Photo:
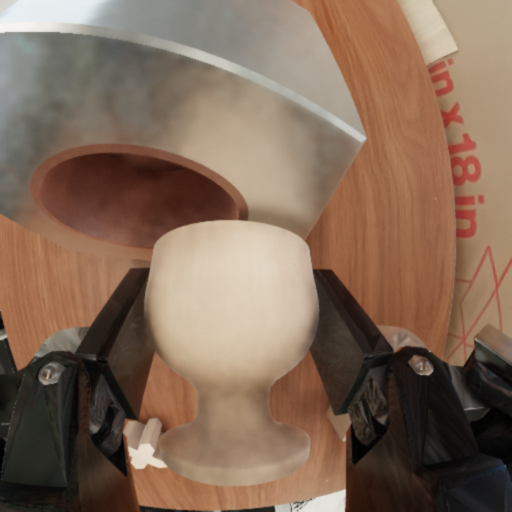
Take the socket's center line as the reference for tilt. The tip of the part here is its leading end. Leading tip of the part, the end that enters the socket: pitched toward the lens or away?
Away

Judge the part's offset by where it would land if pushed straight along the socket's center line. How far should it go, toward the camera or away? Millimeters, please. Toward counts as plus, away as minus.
+15 mm

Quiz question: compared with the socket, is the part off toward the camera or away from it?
Away from it

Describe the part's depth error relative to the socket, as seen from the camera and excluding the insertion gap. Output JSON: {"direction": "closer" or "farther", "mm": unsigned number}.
{"direction": "farther", "mm": 15}

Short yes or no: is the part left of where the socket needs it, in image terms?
No

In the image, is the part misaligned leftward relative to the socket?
No

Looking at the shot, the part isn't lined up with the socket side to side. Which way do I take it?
Left
